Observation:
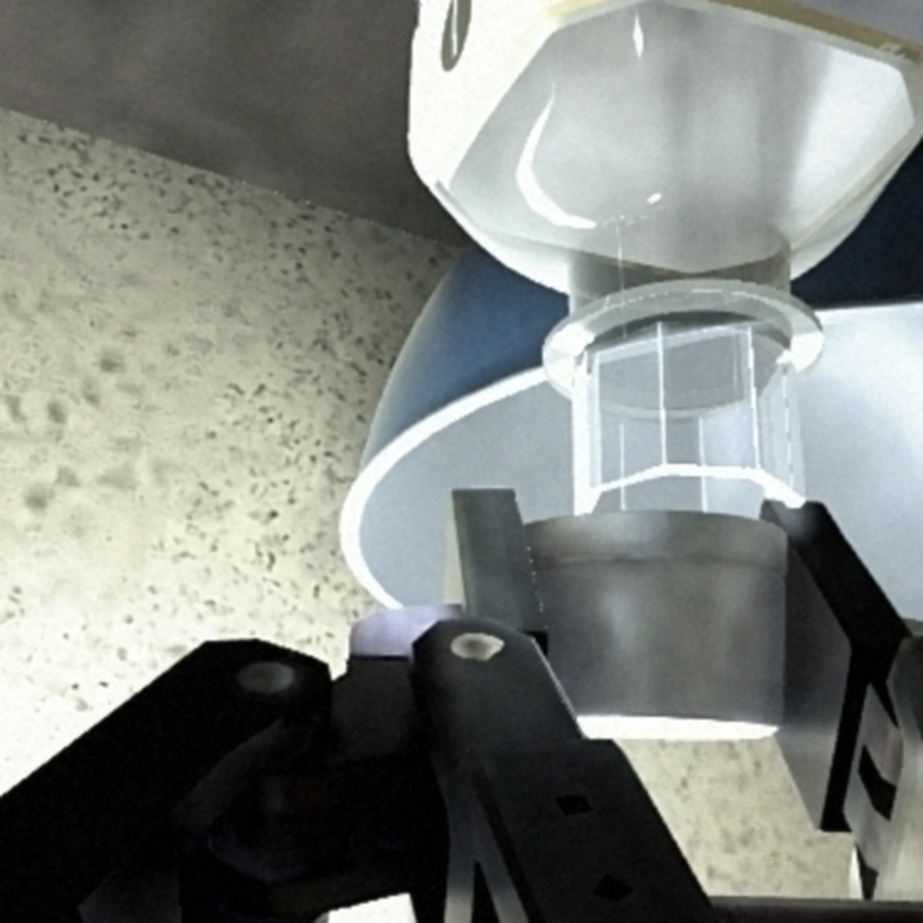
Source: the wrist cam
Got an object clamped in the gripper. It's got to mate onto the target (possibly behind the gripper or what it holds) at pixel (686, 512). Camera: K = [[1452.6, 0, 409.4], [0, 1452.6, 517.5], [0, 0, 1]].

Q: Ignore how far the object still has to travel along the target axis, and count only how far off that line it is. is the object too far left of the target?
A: yes
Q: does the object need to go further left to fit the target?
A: no
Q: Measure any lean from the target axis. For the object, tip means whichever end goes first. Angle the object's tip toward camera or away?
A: away
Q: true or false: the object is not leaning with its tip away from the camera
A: true
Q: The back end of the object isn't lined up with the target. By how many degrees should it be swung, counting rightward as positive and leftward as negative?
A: +2°
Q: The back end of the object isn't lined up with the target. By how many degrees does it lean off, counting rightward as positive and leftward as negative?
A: -2°
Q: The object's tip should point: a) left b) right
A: a
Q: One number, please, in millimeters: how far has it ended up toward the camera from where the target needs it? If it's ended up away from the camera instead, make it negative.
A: +2.9 mm
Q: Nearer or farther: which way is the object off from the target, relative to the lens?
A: Nearer
